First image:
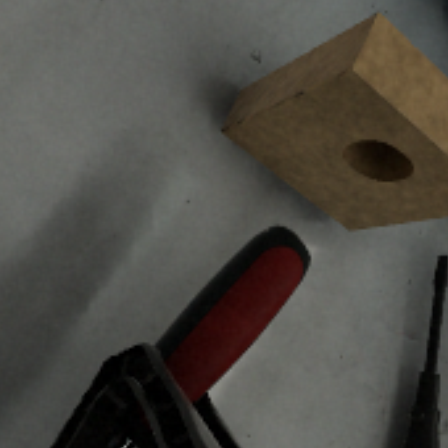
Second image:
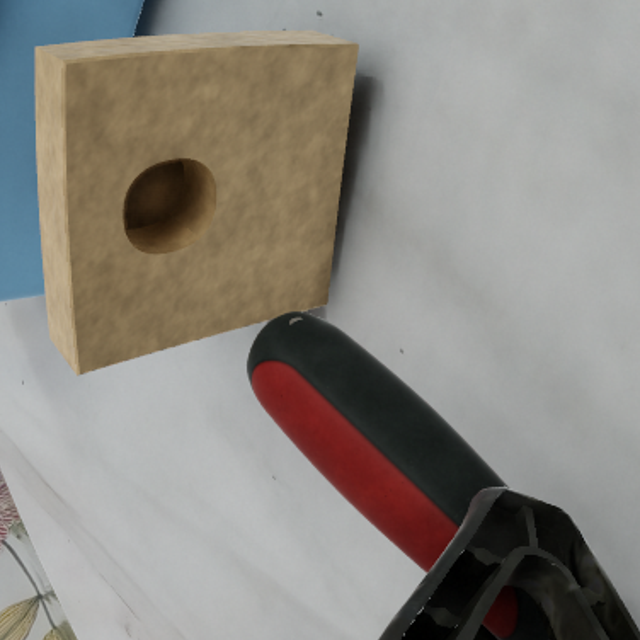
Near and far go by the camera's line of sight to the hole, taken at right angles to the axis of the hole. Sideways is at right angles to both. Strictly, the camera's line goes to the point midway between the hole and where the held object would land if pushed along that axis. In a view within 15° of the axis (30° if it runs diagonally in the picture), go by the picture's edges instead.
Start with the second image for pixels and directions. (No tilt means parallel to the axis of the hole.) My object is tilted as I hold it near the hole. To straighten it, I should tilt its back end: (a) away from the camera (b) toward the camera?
b

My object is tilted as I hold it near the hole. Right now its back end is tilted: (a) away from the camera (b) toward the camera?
a

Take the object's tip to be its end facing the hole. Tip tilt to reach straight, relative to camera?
16° away from the camera.

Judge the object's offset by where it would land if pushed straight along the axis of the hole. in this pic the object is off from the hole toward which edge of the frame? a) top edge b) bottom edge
b

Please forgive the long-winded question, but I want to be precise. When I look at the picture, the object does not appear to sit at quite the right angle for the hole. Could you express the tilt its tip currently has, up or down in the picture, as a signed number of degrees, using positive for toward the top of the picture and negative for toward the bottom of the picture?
+6°

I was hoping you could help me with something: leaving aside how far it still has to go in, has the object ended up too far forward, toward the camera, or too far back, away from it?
back

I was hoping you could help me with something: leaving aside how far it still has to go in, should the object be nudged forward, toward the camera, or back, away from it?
forward
